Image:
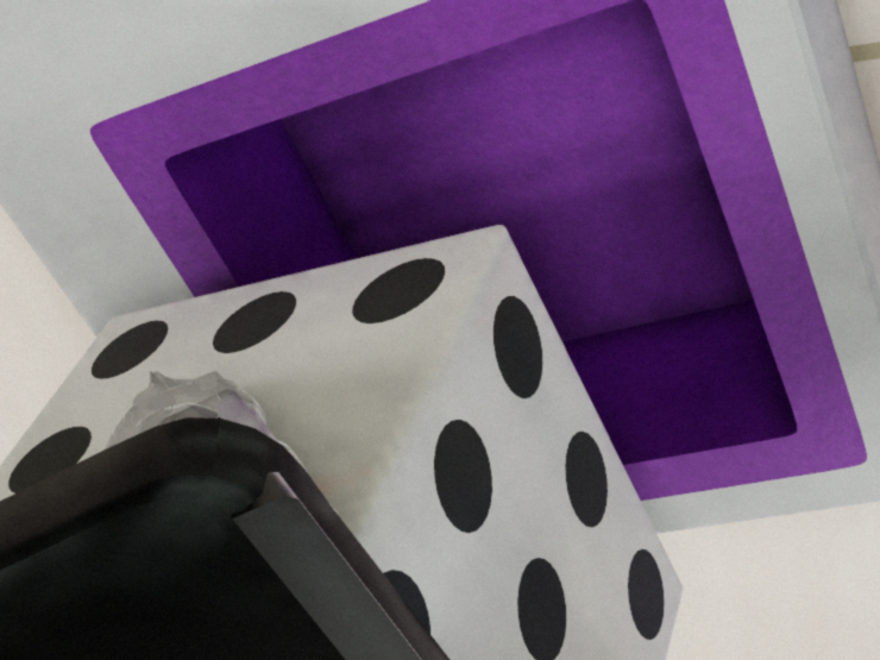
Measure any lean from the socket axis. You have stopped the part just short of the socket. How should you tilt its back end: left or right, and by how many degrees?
Right, 6°
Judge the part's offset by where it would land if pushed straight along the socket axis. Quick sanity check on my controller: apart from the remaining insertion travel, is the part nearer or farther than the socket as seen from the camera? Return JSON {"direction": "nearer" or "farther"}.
{"direction": "farther"}
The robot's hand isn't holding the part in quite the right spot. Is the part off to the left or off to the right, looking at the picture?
It's off to the left.
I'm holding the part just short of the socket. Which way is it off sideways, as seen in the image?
Left.
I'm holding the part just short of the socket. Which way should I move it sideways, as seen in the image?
Right.
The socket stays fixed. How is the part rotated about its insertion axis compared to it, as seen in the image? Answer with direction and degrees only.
counterclockwise 2 degrees
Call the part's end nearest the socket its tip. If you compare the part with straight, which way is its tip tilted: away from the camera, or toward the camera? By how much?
Toward the camera, 3 degrees
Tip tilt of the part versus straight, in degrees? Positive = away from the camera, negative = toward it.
-3°
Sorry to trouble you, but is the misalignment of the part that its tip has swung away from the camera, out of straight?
No
